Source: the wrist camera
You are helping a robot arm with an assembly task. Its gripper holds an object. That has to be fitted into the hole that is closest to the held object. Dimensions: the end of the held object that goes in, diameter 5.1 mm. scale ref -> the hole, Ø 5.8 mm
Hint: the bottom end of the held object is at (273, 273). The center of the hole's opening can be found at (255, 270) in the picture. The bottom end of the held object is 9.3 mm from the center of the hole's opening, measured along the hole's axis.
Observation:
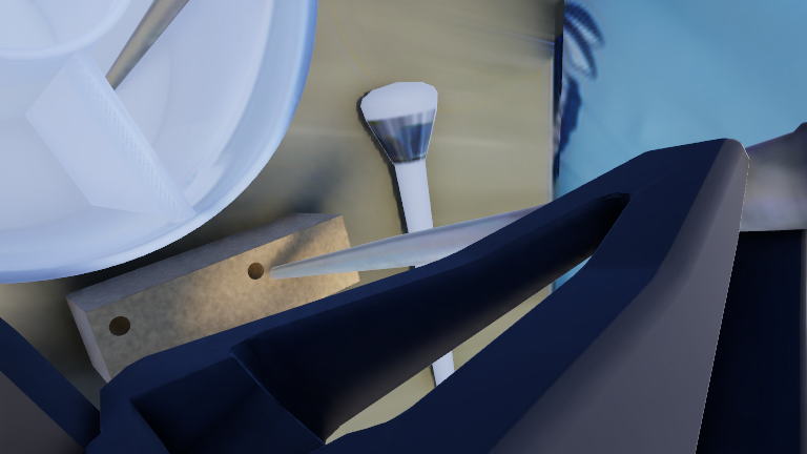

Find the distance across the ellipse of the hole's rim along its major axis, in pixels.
18 px
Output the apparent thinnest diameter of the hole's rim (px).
16 px
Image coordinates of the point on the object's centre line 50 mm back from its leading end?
(351, 259)
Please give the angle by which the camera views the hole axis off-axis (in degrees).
24°
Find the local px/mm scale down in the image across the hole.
3.0
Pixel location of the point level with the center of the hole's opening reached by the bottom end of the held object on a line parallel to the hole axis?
(262, 270)
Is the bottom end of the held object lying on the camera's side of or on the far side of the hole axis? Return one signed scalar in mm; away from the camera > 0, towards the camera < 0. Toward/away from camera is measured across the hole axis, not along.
+2.1
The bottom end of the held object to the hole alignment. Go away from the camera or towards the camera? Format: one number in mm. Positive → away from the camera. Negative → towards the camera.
-2.1
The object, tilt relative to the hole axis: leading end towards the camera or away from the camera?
away
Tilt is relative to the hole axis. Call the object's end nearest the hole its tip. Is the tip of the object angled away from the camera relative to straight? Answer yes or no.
yes
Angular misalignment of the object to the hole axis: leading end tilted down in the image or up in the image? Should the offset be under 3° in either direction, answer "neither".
down
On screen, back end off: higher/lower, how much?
Higher, 9°
